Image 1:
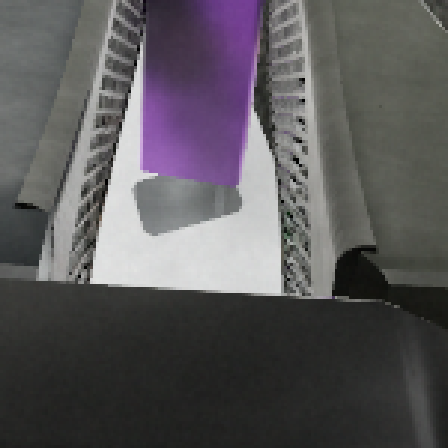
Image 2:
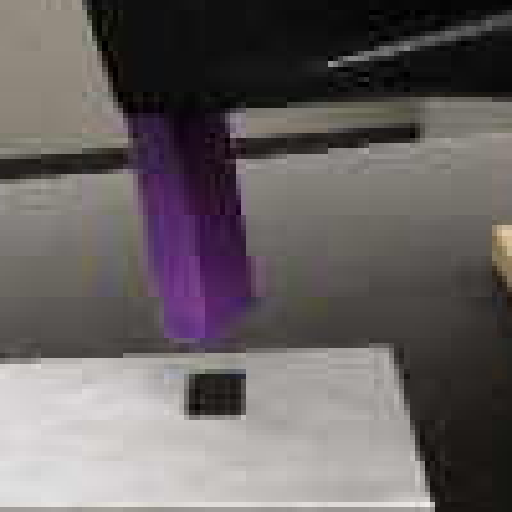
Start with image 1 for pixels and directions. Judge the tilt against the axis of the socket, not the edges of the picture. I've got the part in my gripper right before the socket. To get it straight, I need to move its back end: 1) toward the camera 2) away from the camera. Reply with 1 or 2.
1
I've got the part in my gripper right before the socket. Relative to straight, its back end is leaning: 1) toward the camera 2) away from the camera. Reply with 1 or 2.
2
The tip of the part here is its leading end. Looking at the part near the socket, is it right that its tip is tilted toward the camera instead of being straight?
Yes
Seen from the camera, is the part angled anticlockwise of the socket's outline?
No
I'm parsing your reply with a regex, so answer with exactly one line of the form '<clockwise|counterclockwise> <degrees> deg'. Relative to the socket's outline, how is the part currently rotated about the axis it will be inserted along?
clockwise 27 deg
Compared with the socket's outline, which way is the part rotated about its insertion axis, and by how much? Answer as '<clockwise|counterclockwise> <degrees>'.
clockwise 27
